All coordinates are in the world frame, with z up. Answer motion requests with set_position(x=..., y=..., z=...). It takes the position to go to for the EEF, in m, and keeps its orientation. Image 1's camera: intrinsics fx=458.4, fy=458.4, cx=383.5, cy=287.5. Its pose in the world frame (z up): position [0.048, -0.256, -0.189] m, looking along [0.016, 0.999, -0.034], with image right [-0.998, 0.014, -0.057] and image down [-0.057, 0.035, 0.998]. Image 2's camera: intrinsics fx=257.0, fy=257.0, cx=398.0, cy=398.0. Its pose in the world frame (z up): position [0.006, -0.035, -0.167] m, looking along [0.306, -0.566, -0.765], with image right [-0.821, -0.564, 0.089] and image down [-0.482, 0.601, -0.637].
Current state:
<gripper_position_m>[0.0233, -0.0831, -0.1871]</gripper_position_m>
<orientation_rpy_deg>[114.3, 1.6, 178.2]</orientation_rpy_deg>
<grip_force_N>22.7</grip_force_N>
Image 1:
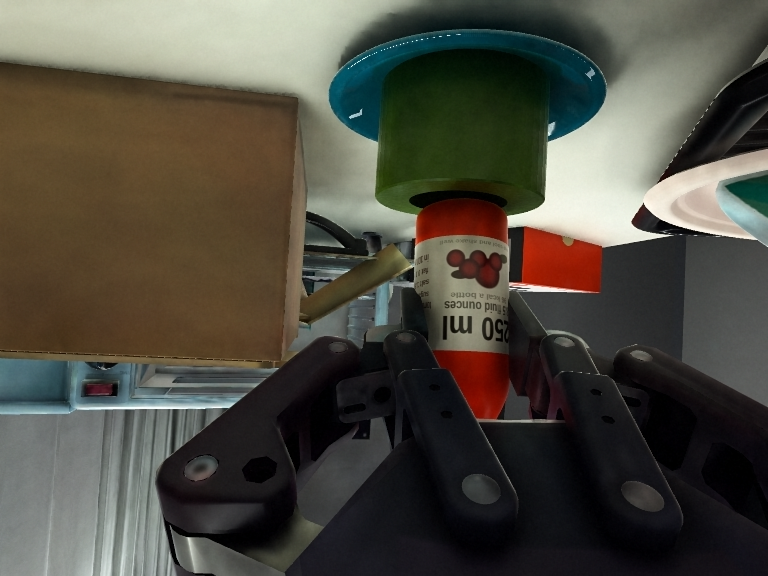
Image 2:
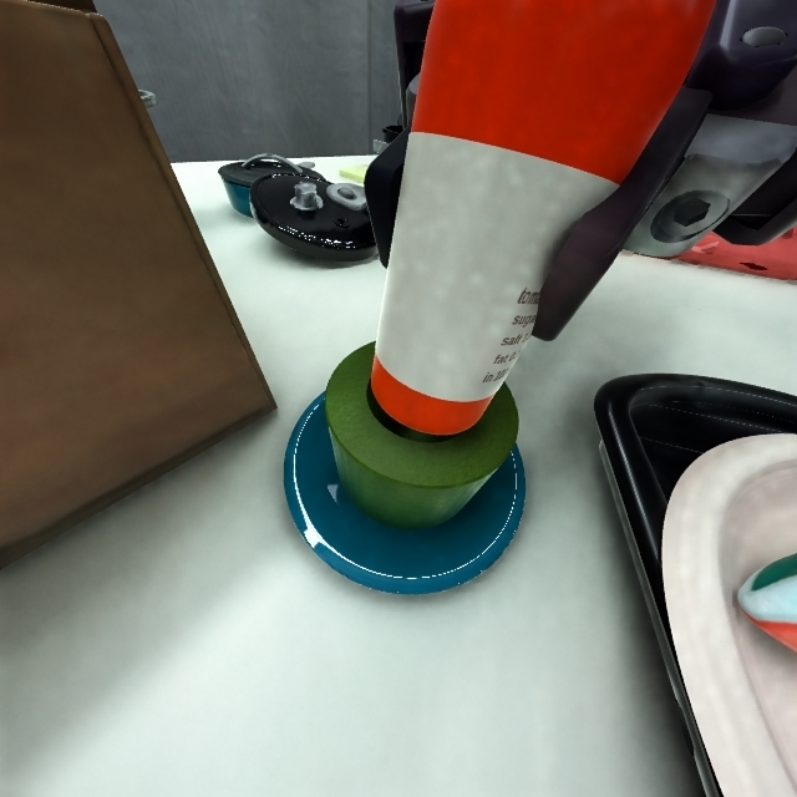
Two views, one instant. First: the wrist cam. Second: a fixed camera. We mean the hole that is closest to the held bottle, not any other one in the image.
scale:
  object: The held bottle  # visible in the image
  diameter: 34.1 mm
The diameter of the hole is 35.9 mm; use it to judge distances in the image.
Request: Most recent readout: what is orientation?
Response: [114.3, 1.6, 178.2]
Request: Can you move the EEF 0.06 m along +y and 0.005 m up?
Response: set_position(x=0.0233, y=-0.0231, z=-0.1821)
